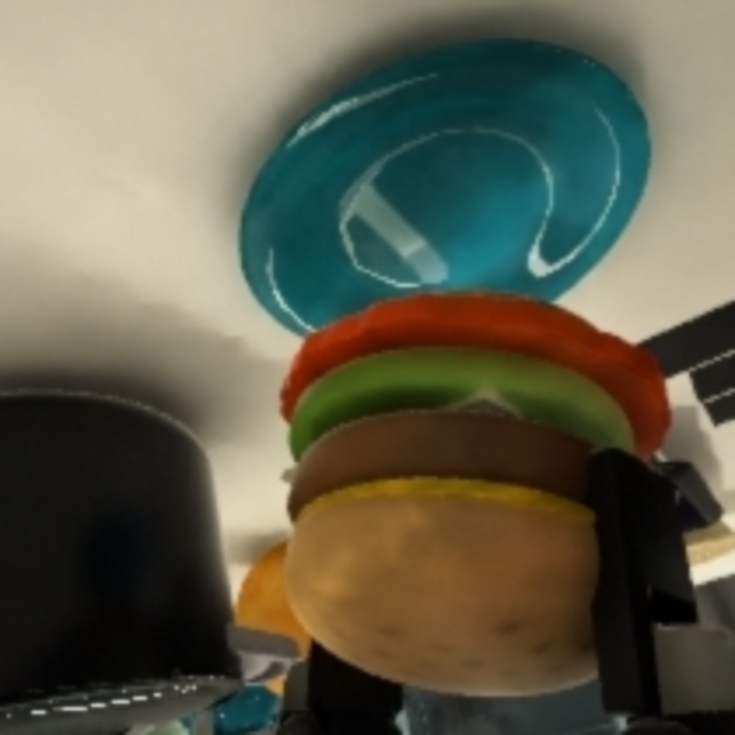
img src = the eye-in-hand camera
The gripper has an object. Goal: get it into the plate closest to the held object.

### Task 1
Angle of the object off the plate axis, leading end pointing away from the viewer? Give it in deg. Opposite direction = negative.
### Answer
9
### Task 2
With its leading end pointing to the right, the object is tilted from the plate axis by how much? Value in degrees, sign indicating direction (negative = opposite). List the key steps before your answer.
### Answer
Leading end at x=482, y=372
50 mm back along its center line: x=467, y=598
If it were straight, that would be at x=557, y=597
The difference has a component of 83.9 px to the left
At about 5.35 px/mm, that's 83.9 / 5.35 = 15.7 mm
Its back end leans asin(15.7 / 50) = 18° that way, so its leading end points to the right
Final answer: 18
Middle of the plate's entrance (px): x=445, y=248
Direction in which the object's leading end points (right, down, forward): [0.12, -0.86, 0.50]
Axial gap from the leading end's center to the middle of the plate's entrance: 35.0 mm
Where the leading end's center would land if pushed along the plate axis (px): x=442, y=252
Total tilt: 20 degrees
